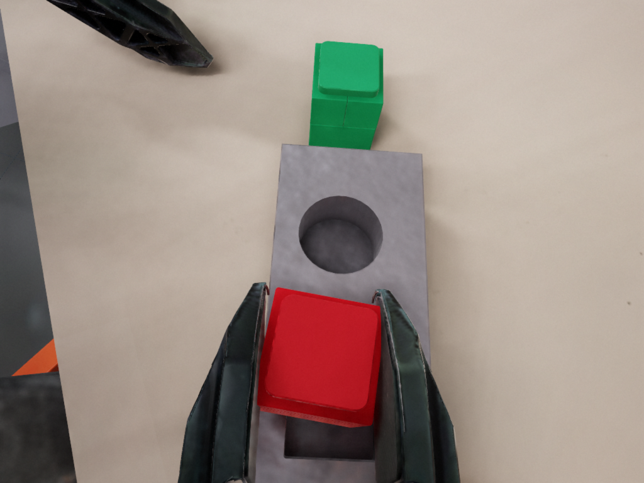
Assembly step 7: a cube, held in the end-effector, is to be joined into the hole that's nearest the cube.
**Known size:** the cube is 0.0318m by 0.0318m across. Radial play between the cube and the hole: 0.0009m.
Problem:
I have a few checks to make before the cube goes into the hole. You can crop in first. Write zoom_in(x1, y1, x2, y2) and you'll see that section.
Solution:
zoom_in(180, 173, 490, 483)
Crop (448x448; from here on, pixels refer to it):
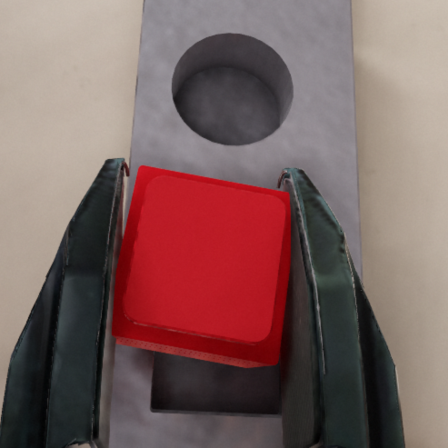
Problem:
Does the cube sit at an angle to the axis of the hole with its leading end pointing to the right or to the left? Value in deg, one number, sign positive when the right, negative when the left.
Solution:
-0.7
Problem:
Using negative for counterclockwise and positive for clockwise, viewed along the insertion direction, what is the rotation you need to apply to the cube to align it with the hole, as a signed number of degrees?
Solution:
-7.3°
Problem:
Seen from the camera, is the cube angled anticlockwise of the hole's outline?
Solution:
No
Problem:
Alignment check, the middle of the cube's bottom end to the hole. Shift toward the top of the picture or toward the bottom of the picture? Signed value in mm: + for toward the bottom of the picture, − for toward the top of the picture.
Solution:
11.6
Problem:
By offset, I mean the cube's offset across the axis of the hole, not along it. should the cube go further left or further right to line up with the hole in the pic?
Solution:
further right
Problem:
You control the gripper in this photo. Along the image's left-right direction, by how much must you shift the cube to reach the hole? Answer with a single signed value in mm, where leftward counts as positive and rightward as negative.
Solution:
-7.8 mm
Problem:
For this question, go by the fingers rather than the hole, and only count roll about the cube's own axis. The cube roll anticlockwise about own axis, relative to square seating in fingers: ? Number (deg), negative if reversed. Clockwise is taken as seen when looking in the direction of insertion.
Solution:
-7.9
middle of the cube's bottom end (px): (193,285)
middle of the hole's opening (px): (225,338)
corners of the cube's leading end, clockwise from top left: (141,207), (268,231), (249,368), (112,343)
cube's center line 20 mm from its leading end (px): (199,273)
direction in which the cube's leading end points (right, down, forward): [-0.07, 0.37, 0.93]
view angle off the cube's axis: 7.6°
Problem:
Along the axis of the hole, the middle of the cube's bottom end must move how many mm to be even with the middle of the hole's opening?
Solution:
Unclear from nearly end-on: about 0 to 15 mm. A look from the side would settle it.
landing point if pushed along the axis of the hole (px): (192,288)
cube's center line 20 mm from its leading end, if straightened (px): (197,273)
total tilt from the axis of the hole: 0.8°
